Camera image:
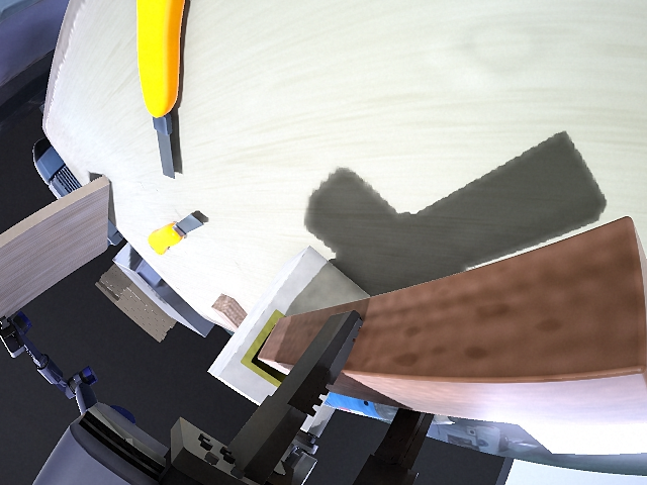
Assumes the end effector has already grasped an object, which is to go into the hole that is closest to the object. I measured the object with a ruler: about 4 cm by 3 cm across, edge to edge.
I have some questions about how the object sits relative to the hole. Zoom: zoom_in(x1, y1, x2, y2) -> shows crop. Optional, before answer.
zoom_in(200, 190, 480, 470)
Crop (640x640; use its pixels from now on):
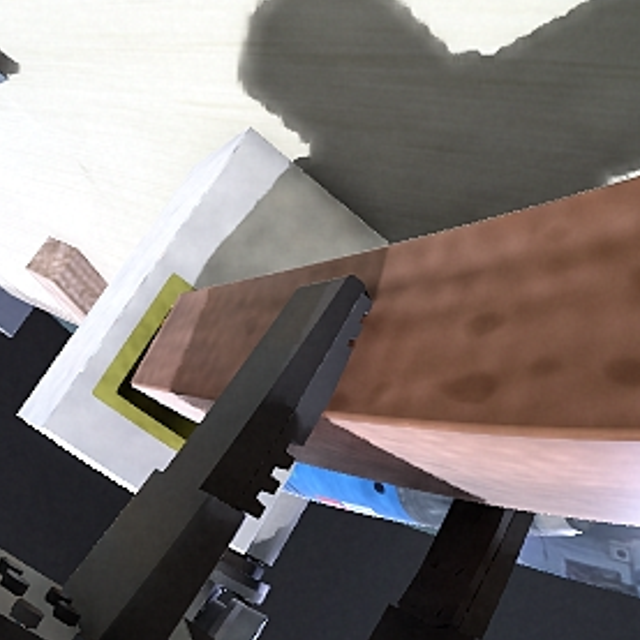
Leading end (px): (212, 372)
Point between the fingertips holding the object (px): (436, 373)
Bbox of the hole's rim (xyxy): [114, 294, 295, 474]
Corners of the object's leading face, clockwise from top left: (179, 291), (290, 360), (246, 449), (128, 383)
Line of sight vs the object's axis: 21.4 degrees
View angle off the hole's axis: 22.0 degrees
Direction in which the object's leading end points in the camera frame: [-0.45, 0.28, 0.85]
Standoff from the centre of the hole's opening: 3.3 mm
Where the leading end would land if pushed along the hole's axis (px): (208, 372)
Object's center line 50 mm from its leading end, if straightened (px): (297, 372)
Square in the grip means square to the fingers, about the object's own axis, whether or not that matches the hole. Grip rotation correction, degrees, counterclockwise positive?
-5.8°
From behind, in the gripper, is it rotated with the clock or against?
against
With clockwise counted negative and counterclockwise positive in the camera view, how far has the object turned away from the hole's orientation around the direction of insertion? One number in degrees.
+4.9°
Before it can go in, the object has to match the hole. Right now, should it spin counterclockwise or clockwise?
clockwise
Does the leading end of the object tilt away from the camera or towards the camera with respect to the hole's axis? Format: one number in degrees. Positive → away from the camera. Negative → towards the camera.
0.8
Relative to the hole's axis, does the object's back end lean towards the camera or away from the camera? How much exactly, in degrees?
Towards, 0.8 degrees
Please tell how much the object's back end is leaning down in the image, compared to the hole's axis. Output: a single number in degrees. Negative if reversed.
1.4
